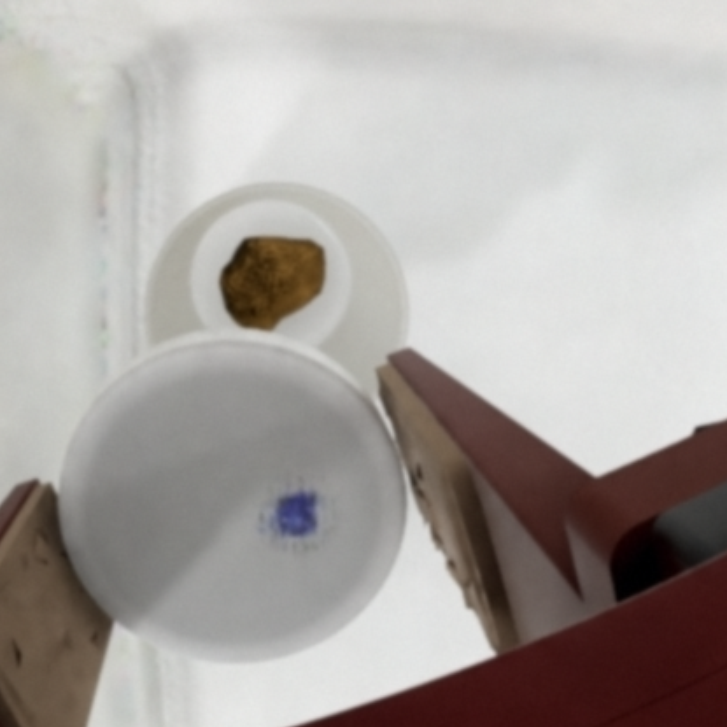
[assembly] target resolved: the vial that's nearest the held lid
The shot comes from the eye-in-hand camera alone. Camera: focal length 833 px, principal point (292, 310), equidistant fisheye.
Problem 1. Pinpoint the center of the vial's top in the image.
(276, 317)
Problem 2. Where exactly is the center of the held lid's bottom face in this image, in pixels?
(233, 491)
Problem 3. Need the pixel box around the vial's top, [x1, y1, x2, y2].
[143, 181, 410, 446]
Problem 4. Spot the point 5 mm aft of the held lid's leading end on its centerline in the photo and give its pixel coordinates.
(232, 505)
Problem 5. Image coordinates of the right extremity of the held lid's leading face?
(398, 488)
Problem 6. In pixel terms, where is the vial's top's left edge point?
(141, 317)
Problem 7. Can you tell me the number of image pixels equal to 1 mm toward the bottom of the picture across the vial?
6.7
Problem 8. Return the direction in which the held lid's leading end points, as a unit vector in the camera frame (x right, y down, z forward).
[-0.05, -0.13, 0.99]
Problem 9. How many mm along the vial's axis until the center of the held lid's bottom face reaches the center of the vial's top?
Can't tell exactly from nearly end-on: probably 7 to 20 mm. A look from the side would help.
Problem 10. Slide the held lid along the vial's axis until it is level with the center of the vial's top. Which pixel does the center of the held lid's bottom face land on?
(236, 451)
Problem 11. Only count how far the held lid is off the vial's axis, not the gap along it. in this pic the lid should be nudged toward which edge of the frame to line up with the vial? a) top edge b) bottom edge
a
